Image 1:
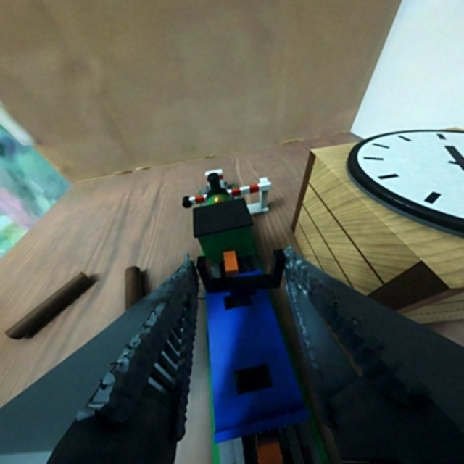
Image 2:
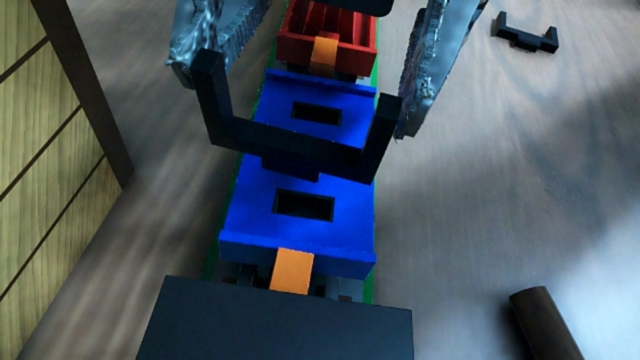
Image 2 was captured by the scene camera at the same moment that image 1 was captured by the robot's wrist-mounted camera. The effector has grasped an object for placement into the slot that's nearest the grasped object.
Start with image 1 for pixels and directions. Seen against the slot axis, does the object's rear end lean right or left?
right

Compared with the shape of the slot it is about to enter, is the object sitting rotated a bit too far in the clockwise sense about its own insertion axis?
Yes

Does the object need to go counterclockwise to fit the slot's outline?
Yes

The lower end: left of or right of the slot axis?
right

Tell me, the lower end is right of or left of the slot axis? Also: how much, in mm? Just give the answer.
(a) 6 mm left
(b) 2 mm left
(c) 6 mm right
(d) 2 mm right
c

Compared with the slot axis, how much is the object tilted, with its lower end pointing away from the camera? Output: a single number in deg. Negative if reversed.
-8

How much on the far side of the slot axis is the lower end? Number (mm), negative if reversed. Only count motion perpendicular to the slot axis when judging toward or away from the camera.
-1

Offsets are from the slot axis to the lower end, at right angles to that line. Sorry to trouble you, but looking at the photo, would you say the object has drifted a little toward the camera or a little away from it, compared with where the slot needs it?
toward
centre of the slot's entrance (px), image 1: [237, 300]
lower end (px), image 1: [243, 292]
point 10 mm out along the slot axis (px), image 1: [236, 296]
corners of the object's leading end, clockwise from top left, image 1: [231, 288], [254, 286], [256, 295], [231, 297]
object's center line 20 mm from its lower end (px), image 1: [242, 278]
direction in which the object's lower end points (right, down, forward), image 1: [0.09, 0.75, 0.66]
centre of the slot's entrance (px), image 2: [304, 204]
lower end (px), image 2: [292, 169]
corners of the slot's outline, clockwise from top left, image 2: [278, 190], [332, 198], [330, 219], [274, 211]
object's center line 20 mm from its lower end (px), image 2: [294, 135]
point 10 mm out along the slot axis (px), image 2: [307, 190]
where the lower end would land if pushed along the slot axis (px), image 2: [288, 199]
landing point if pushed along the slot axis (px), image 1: [244, 300]

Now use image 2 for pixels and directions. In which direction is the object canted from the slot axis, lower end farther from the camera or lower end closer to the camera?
farther
